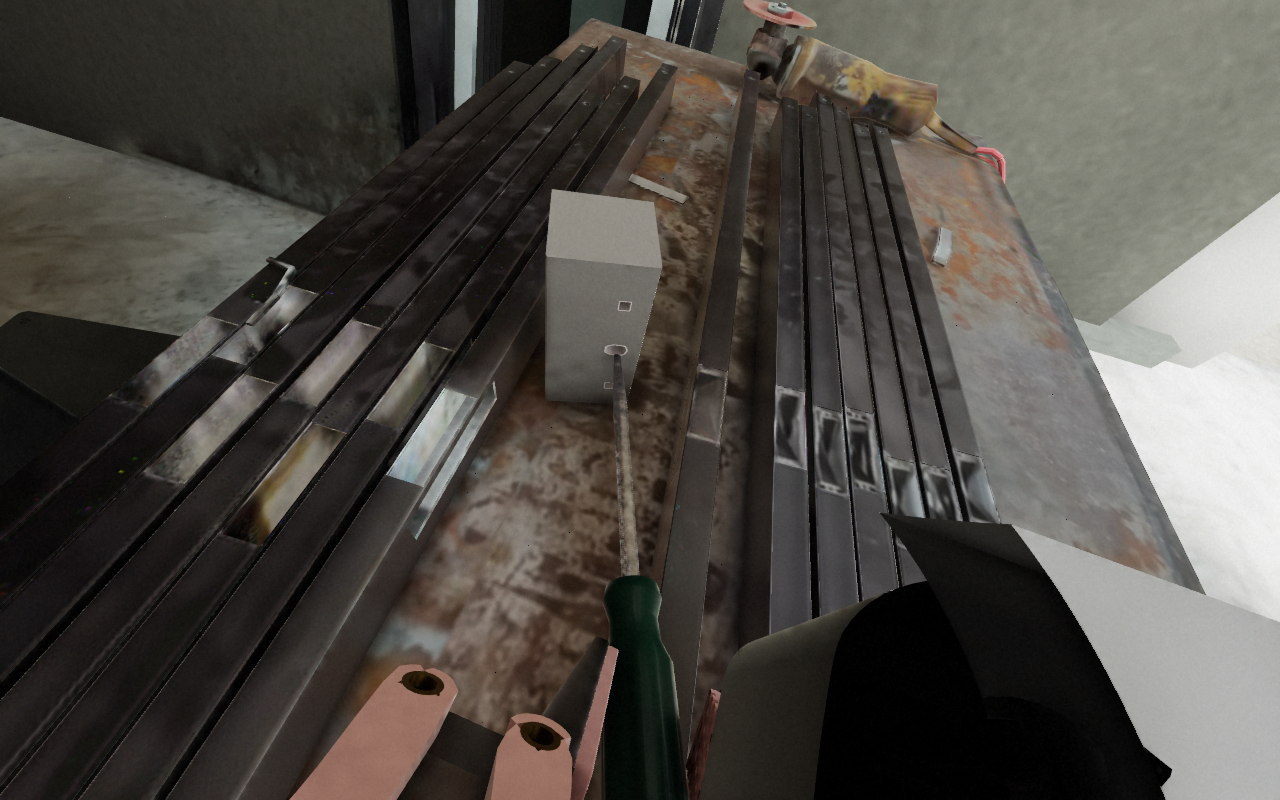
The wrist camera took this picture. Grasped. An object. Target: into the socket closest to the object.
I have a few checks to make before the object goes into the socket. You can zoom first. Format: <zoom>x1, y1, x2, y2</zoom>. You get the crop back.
<zoom>560, 330, 660, 430</zoom>
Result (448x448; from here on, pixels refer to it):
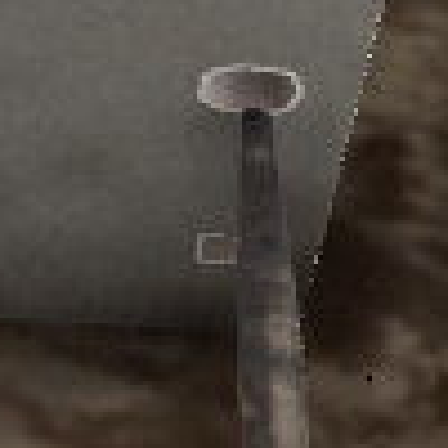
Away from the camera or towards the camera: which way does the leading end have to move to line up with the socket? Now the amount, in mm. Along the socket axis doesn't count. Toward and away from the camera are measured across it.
3.0 mm towards
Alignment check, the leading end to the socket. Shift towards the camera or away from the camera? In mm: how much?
3.0 mm towards
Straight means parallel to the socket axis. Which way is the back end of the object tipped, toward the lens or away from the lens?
Toward the lens
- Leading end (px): (255, 111)
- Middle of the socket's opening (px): (251, 90)
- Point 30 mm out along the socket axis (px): (259, 298)
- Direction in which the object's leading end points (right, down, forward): [-0.07, -0.67, 0.74]
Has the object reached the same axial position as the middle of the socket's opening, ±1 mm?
Yes
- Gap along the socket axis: 0.7 mm
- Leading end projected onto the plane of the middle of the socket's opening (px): (255, 106)
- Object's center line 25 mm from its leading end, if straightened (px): (262, 282)
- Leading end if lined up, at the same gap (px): (252, 95)
